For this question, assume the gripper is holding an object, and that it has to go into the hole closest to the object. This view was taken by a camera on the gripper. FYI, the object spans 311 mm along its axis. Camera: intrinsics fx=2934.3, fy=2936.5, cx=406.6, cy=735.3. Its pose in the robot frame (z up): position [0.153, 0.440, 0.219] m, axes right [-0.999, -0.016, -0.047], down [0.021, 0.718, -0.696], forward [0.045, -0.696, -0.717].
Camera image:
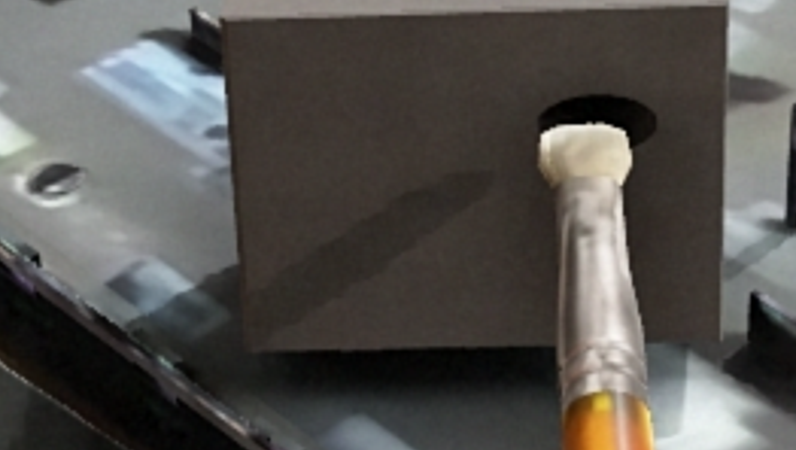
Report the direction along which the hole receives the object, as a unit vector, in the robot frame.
[0.00, -0.98, -0.21]
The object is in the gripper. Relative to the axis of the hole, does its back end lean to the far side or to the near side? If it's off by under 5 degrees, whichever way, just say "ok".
Far side
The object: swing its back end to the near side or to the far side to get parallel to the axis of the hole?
Near side
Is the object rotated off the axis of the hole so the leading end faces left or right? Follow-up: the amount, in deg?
0 degrees
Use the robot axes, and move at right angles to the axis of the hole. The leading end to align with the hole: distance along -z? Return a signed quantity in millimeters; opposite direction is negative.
+1.6
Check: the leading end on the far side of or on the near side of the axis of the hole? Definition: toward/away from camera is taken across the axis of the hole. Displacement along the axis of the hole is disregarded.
Near side
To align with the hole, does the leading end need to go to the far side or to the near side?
Far side
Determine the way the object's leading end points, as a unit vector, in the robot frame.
[0.02, -1.00, 0.09]
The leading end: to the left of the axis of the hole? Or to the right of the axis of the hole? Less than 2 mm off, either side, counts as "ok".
ok
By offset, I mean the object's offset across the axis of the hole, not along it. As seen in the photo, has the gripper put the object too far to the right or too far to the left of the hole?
It has put it too far to the left.
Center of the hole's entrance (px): (596, 124)
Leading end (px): (582, 126)
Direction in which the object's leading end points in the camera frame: [-0.01, -0.78, 0.63]
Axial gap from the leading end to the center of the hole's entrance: 4.5 mm
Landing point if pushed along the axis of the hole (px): (581, 110)
